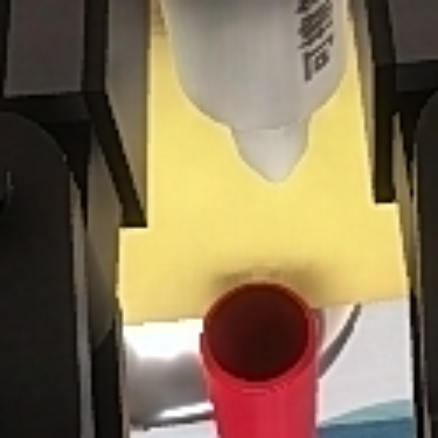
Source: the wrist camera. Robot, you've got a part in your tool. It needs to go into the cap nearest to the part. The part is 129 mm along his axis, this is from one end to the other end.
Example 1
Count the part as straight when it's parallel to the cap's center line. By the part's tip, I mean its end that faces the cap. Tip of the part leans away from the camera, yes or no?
Yes

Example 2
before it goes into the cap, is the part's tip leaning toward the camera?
no

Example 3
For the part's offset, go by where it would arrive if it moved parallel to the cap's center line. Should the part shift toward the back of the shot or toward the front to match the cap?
Toward the front

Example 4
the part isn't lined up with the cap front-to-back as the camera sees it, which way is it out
back, away from the camera

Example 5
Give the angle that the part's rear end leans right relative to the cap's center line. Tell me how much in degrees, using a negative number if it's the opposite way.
-2
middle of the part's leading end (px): (276, 172)
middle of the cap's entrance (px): (258, 333)
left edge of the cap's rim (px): (207, 338)
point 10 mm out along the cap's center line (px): (255, 299)
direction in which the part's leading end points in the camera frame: [-0.03, 0.59, 0.81]
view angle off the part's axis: 27°
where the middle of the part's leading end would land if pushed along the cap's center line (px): (284, 302)
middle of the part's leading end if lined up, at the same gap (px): (246, 206)
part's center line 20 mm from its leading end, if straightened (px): (270, 77)
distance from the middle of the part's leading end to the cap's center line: 5 mm
